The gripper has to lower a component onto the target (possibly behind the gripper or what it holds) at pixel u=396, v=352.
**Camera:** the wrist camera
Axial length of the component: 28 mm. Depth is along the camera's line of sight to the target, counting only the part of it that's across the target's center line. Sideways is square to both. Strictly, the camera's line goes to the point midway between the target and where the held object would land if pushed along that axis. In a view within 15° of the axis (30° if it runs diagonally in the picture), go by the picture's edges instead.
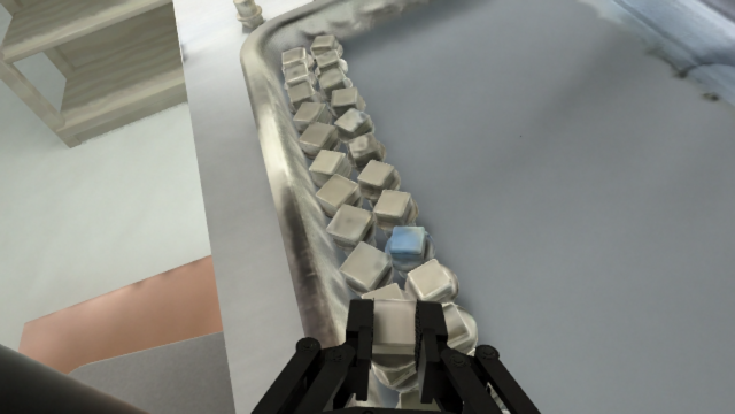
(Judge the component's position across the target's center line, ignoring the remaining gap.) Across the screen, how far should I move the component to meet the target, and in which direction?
1.9 mm to the right
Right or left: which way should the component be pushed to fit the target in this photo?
It should be pushed to the right.
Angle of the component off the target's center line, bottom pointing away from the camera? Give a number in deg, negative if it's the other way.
7
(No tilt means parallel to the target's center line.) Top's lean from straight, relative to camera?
7° toward the camera.
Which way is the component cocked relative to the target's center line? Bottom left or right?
left
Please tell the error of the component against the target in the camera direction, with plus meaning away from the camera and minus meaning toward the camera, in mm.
-3.9 mm
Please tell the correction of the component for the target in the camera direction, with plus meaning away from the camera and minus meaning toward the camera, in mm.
+3.9 mm
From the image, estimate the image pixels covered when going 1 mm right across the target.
2.3
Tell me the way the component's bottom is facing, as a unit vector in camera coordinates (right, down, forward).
[-0.01, 0.60, 0.80]
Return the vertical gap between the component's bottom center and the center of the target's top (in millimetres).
15.1 mm
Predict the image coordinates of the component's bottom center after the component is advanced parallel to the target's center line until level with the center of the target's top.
(396, 361)
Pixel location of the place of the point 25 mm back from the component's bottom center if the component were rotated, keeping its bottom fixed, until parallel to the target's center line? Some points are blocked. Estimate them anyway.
(378, 323)
